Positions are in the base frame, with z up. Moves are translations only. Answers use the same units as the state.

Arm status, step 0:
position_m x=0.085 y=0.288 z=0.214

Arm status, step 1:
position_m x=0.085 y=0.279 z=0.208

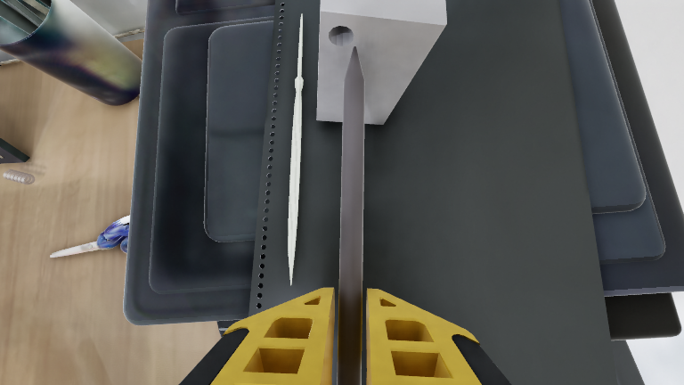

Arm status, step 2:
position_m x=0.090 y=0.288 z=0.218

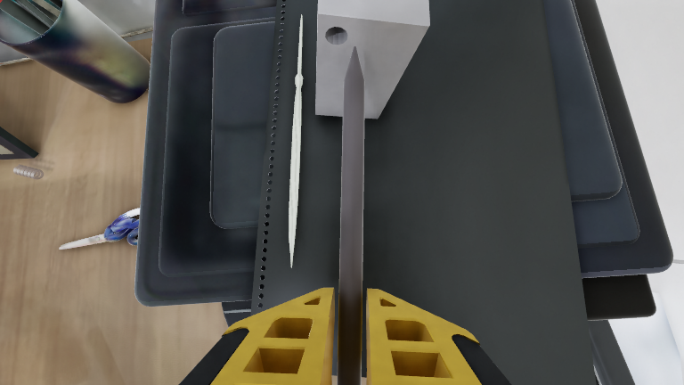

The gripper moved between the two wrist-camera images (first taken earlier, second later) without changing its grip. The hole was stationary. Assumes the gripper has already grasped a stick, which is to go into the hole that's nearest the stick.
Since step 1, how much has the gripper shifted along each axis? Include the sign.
x=0.005 y=0.009 z=0.010
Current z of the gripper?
0.218 m
